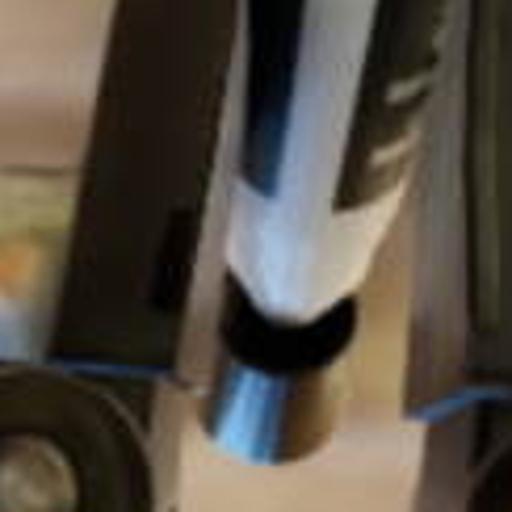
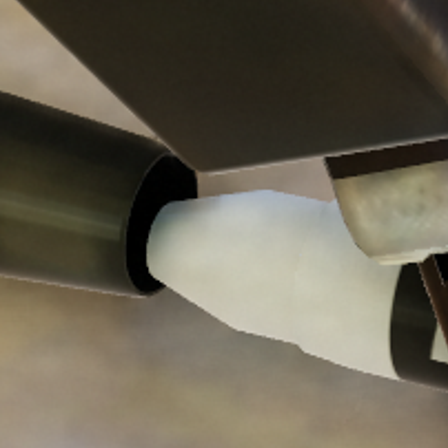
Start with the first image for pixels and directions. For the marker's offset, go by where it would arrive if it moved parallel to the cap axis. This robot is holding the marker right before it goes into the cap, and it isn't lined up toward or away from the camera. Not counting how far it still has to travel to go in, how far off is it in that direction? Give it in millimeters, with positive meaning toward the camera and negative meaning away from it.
-1.9 mm
